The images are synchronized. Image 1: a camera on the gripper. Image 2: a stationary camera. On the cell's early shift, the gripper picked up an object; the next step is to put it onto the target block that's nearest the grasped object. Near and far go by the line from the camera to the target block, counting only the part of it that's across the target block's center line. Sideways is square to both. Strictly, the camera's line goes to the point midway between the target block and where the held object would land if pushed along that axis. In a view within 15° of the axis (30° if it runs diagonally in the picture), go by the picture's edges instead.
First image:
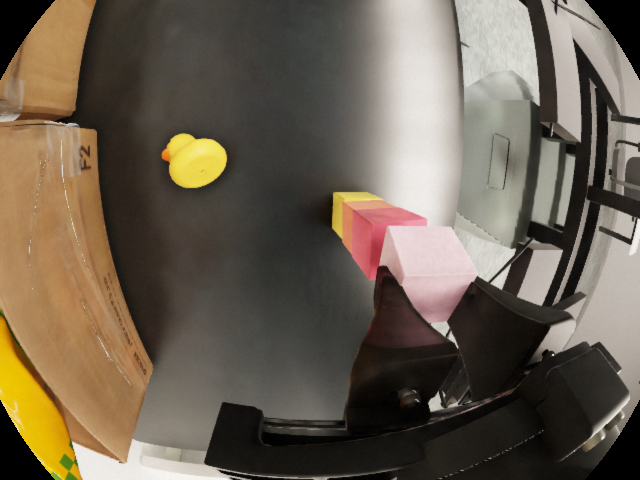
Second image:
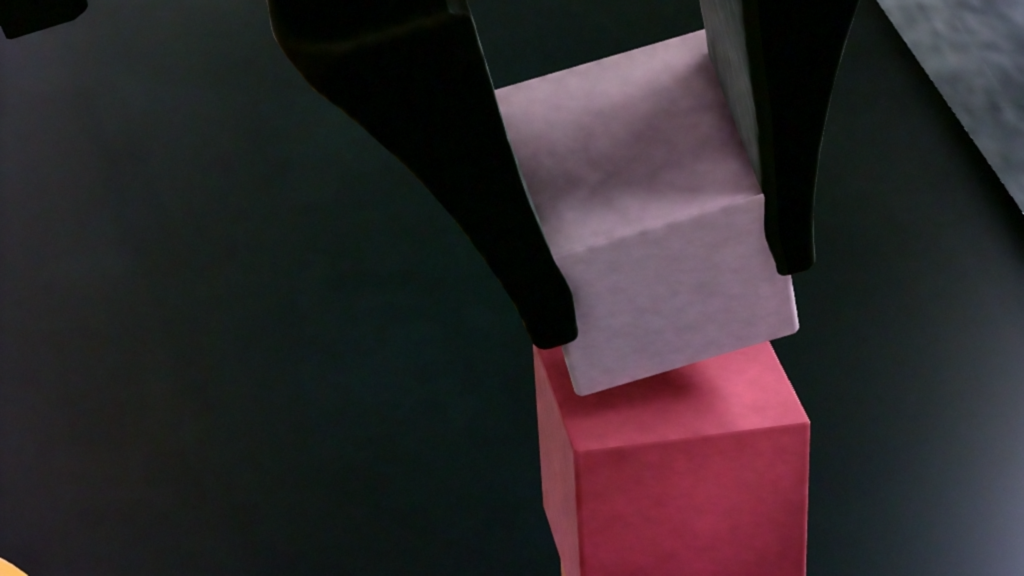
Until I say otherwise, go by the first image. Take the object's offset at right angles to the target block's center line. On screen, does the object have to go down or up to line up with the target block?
Down

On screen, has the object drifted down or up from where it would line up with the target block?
Up

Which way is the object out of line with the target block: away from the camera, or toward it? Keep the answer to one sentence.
It is out of line toward the camera.

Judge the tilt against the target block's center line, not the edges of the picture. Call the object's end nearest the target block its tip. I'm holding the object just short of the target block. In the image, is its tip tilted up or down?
Up

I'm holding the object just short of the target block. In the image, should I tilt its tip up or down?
Down

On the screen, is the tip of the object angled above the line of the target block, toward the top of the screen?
Yes
